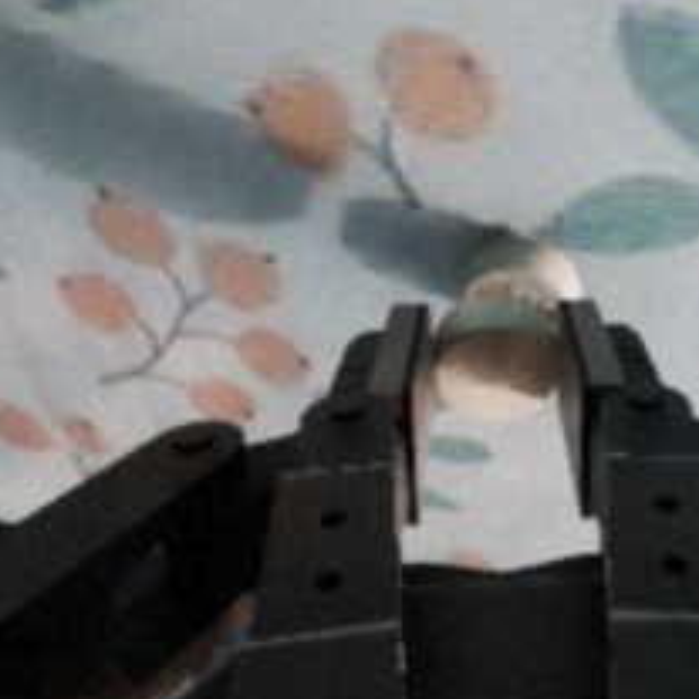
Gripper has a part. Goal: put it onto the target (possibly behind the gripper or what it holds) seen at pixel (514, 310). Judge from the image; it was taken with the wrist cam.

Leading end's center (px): (494, 341)
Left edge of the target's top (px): (458, 293)
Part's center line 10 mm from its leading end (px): (495, 376)
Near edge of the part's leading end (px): (506, 292)
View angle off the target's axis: 47°
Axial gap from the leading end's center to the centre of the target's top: 10.3 mm
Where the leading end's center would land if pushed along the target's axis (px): (506, 303)
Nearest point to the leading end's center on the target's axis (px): (503, 348)
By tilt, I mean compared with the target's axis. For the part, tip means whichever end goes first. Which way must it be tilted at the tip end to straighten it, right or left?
right
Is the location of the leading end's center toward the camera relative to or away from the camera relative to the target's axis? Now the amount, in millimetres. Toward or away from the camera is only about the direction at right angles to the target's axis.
Toward, 1.3 mm
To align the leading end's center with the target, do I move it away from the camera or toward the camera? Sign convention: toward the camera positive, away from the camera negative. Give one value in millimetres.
-1.3
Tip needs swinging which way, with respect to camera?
Toward the camera.
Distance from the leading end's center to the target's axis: 2.4 mm
